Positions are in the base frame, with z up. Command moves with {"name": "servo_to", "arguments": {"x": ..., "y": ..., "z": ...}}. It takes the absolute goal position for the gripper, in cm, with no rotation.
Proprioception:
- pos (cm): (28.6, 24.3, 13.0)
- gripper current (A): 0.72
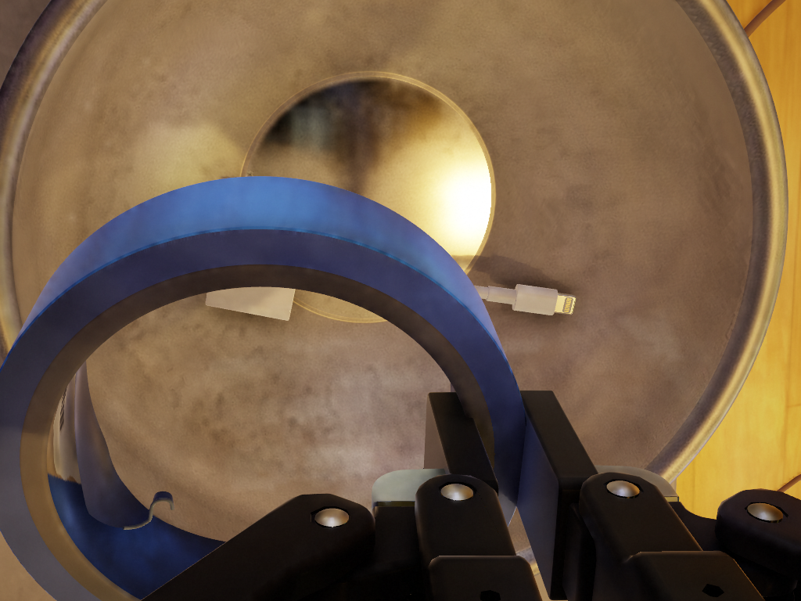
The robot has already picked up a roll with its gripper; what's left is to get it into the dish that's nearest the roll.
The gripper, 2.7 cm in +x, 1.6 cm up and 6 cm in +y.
{"name": "servo_to", "arguments": {"x": 31.3, "y": 30.3, "z": 14.6}}
